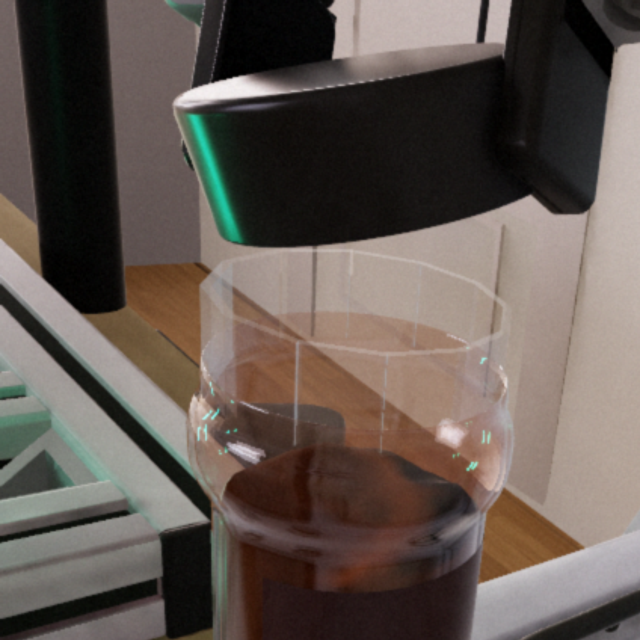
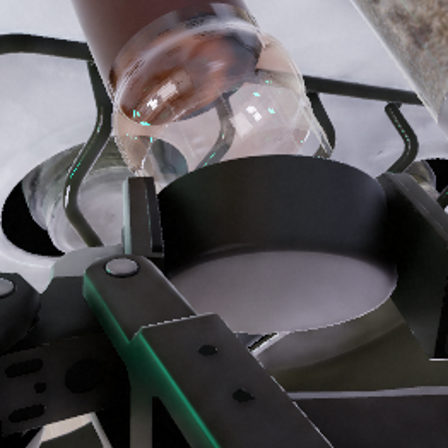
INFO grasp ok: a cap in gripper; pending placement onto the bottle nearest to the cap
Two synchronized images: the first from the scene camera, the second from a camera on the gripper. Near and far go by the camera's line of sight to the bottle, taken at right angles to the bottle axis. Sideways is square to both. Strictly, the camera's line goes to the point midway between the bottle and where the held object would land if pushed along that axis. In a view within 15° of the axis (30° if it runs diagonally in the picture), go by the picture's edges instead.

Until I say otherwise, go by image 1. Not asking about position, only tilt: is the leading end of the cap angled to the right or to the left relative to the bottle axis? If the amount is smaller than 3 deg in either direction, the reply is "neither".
Right
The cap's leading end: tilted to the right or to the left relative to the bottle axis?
Right
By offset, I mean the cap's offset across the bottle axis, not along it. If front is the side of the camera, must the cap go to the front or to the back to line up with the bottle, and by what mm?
To the front, 8.8 mm.
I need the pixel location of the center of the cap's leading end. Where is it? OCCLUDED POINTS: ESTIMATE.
(393, 198)
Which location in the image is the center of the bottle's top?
(367, 296)
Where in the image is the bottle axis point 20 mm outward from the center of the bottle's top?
(374, 164)
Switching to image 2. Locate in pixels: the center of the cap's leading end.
(265, 212)
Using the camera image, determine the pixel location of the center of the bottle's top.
(246, 186)
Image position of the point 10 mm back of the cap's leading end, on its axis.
(269, 256)
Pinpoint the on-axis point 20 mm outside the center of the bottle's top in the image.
(282, 257)
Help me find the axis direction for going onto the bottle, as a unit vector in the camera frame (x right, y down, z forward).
[-0.32, -0.76, 0.57]
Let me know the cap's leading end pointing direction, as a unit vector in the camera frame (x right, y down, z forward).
[0.00, -0.87, 0.50]
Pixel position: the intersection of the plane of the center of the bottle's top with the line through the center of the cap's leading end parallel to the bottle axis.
(241, 165)
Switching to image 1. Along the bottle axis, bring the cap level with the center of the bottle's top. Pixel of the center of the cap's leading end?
(388, 279)
